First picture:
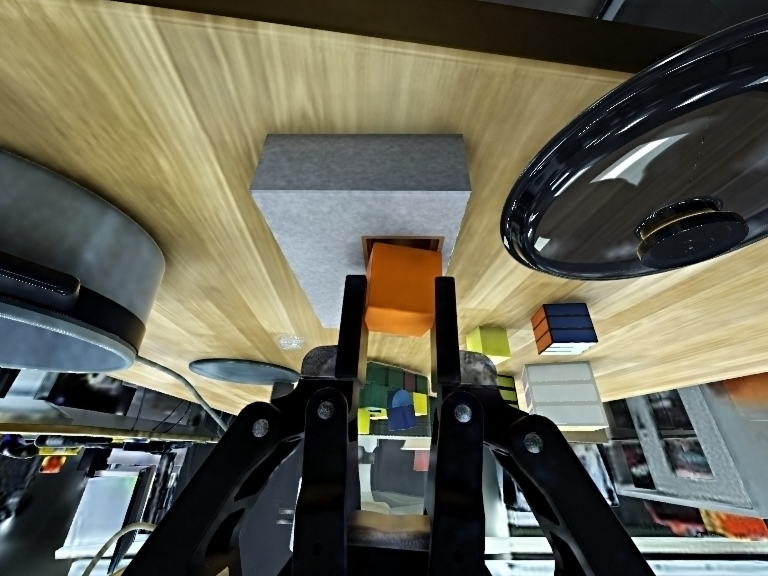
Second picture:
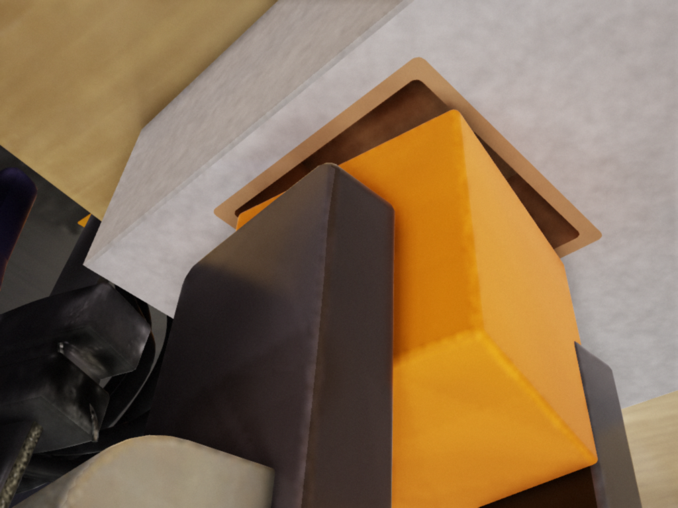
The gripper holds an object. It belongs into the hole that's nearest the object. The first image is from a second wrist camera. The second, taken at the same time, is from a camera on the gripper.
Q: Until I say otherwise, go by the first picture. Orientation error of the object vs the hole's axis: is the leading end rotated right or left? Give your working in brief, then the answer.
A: Leading end at [400, 263]
20 mm back along its center line: [398, 309]
If it were straight, that would be at [400, 308]
The difference has a component of 2.3 px left
At about 2.66 px/mm, that's 2.3 / 2.66 = 0.9 mm
Its tail end leans asin(0.9 / 20) = 3° that way, so its leading end points right
Answer: Right
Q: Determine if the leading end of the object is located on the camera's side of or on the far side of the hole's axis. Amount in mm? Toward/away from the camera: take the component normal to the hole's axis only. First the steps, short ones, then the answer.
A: The first picture: leading end at [400, 263], hole at [401, 259]
The second picture: leading end at [404, 238], hole at [403, 224]
Let g be the gap along the axis, d the offset away from the first picture's camera, and s the offset to the right in the first picture
s ≈ -0.3 mm
In the first picture it looks 1.6 mm out along the axis: 0.83 g + 0.56 d = 1.6
In the second picture it looks 1.6 mm out along the axis: 0.71 g - 0.51 d - 0.48 s = 1.6
Solving: g = 2.0 mm, d = -0.1 mm
Answer: 0.1 mm to the camera's side
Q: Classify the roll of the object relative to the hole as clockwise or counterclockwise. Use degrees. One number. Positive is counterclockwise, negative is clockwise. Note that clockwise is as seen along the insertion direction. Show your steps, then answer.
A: Across its leading end, its midline runs from [369, 259] to [431, 268]
Matched to the hole, that would run from [369, 262] to [432, 265]
So it's rolled about 11° clockwise
Answer: -11
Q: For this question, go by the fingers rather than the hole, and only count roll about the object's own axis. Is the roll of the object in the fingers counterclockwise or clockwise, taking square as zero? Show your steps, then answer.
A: Across its leading end, its midline runs from [369, 259] to [431, 268]
Square in the fingers, that would run from [369, 262] to [432, 264]
So it's rolled about 13° clockwise
Answer: Clockwise
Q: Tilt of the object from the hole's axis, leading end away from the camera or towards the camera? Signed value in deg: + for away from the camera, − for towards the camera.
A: -3
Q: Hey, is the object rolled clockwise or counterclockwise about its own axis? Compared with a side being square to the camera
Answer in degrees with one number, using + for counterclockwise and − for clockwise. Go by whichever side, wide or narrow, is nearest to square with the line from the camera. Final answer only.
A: -12
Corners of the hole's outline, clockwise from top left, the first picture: [366, 238], [439, 239], [430, 277], [370, 276]
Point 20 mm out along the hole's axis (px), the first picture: [401, 303]
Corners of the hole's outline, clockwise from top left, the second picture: [231, 213], [417, 76], [582, 235], [394, 328]
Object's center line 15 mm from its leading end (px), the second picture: [407, 352]
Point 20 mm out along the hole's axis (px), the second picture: [394, 376]
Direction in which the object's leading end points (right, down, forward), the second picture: [0.04, -0.74, 0.67]
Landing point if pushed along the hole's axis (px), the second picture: [405, 225]
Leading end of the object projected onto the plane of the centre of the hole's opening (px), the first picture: [400, 259]
